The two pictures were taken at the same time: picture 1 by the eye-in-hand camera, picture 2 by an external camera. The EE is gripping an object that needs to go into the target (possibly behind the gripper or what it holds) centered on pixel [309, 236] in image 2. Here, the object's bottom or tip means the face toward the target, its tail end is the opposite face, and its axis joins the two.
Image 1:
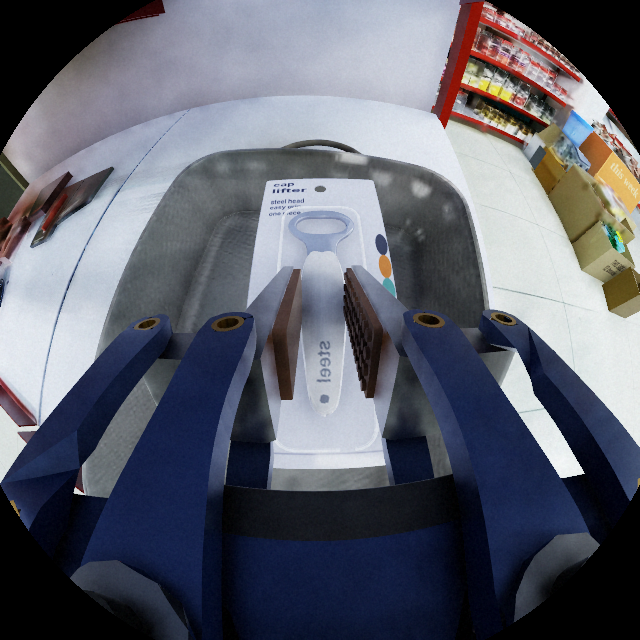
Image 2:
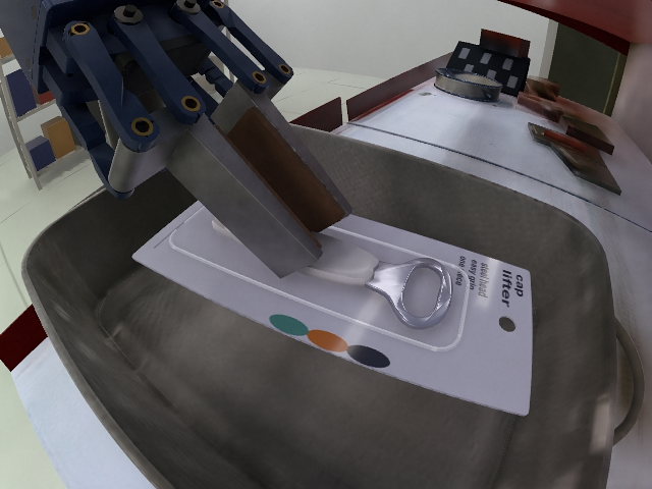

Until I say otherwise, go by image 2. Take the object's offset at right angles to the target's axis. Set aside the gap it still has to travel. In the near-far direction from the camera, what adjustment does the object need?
Move it farther from the camera.
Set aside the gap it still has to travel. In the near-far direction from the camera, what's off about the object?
It's too near the camera.
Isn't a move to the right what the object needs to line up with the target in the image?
No
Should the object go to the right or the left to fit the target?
It should go to the left.
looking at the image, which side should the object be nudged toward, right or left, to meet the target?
left
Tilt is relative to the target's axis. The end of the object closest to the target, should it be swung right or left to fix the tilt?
It should be swung right.
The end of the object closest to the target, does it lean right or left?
It leans left.
